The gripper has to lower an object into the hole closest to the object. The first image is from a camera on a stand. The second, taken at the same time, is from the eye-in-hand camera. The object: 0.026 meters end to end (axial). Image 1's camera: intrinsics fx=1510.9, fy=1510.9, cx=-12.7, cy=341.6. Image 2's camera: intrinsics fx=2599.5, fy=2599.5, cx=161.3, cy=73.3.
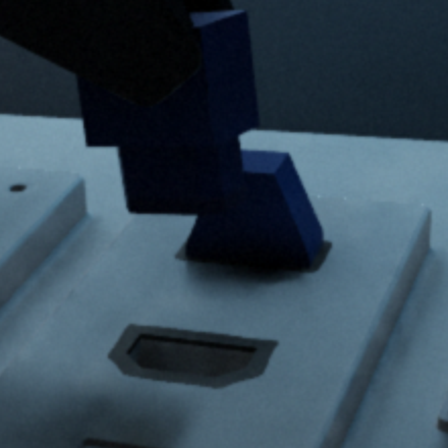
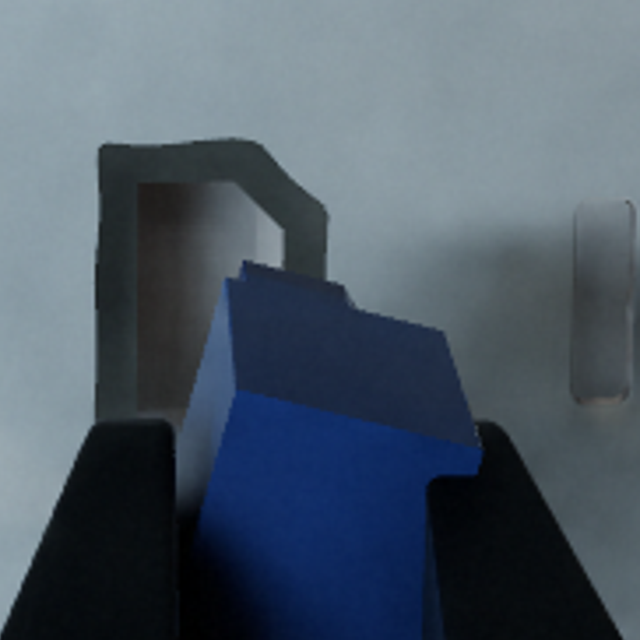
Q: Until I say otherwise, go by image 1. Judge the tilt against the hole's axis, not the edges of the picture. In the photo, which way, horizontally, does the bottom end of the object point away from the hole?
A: Right
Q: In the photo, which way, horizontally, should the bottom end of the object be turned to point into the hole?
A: Left
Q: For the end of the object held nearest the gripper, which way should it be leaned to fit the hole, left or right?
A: right
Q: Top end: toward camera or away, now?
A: away
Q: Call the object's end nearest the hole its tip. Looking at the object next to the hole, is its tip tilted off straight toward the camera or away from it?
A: Its tip is tilted off toward the camera.
